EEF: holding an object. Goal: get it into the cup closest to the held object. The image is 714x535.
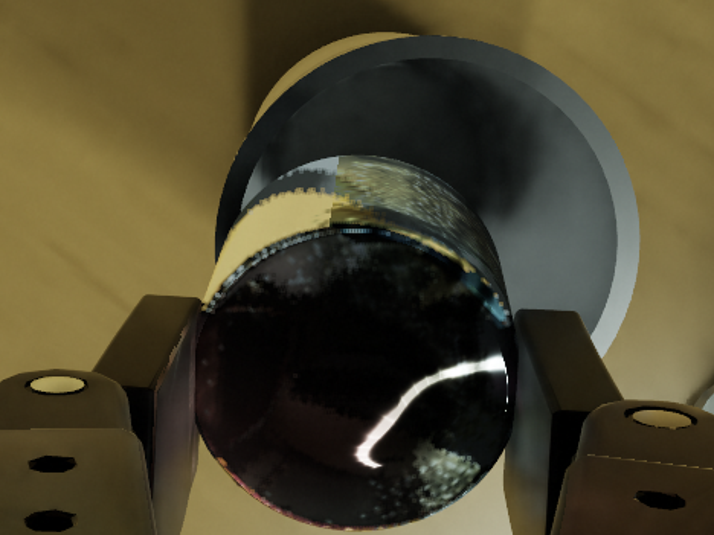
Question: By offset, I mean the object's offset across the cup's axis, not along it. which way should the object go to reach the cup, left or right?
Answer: right

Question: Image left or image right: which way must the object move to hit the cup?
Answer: Image right

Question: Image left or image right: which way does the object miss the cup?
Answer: Image left

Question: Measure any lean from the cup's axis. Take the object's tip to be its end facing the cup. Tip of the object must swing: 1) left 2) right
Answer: 1

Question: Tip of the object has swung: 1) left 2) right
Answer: 2

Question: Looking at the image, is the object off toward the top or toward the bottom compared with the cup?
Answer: It's off toward the bottom of the image.

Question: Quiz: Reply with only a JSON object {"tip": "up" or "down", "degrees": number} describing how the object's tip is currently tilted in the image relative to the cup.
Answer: {"tip": "up", "degrees": 9}

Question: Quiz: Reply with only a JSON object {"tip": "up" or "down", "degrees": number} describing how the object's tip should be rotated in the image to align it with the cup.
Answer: {"tip": "down", "degrees": 9}
